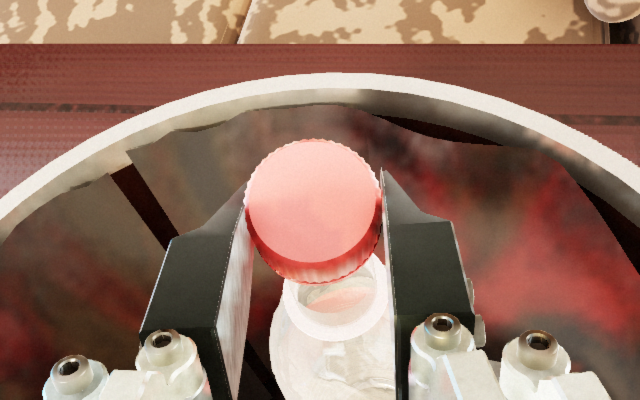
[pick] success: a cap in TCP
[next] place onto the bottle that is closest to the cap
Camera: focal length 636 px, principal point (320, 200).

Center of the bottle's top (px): (335, 287)
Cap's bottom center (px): (316, 223)
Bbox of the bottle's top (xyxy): [282, 240, 389, 339]
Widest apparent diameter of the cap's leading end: 127 px
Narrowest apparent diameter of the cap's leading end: 121 px
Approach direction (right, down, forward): [0.14, 0.53, 0.83]
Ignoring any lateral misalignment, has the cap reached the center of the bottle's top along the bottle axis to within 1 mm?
No
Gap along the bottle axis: 44.8 mm
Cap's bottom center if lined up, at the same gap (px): (312, 210)
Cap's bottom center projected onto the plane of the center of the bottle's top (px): (339, 299)
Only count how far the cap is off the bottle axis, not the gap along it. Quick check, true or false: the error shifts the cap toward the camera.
True
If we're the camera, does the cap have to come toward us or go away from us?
away from us
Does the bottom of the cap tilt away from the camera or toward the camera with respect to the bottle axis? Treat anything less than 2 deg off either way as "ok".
Away
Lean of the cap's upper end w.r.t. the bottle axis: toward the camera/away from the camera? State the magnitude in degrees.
Toward, 15 deg
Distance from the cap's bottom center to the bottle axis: 3.8 mm
